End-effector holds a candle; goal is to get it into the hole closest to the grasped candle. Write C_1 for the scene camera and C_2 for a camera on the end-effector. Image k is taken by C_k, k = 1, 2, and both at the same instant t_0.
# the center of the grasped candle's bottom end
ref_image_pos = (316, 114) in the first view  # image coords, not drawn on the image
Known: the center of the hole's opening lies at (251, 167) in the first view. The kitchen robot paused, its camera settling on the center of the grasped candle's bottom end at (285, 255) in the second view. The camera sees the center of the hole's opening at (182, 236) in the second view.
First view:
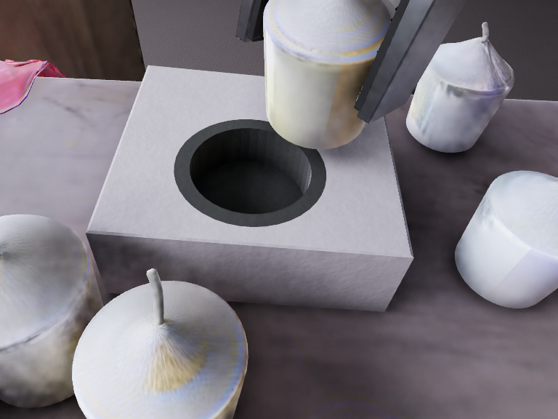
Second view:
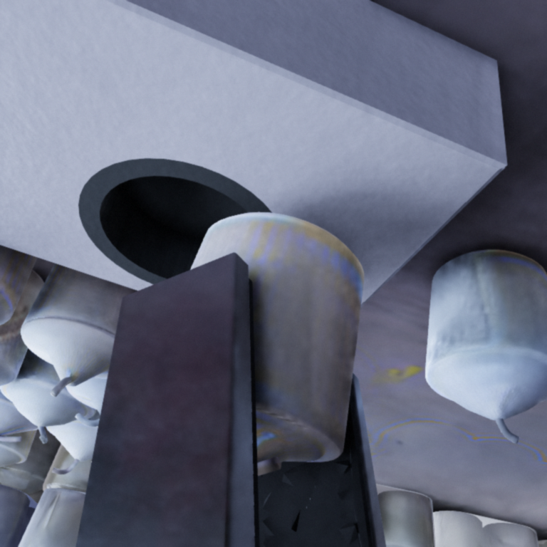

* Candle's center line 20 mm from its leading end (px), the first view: (323, 67)
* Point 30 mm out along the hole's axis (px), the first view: (256, 90)
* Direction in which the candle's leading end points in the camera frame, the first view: [-0.04, 0.53, 0.85]
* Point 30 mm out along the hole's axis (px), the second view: (147, 347)
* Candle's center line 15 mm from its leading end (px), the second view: (266, 318)
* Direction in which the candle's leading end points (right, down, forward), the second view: [0.26, -0.85, 0.46]
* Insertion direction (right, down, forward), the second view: [0.16, -0.80, 0.58]
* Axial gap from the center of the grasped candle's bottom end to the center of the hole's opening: 9.5 mm
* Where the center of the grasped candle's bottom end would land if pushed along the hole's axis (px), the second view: (291, 221)
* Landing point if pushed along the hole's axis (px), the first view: (311, 135)
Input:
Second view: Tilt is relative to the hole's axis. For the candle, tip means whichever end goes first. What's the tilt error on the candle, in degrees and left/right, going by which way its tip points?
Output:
4° right
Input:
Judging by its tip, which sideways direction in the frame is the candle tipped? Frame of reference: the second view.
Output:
Right
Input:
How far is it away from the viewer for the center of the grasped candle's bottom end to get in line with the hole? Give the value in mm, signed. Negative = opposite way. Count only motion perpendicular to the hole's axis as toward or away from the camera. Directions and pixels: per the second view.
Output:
15.5
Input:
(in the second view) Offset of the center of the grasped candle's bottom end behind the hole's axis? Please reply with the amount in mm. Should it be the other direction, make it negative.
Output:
-15.5
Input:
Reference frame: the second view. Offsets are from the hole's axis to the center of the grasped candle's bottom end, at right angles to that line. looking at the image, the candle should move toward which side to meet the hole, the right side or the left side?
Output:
the left side
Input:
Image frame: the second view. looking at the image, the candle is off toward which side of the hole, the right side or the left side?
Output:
the right side
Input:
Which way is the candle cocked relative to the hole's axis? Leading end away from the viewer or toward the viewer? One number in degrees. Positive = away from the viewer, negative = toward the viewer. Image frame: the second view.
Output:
-8
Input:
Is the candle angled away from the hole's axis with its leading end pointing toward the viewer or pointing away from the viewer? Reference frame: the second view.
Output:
Toward
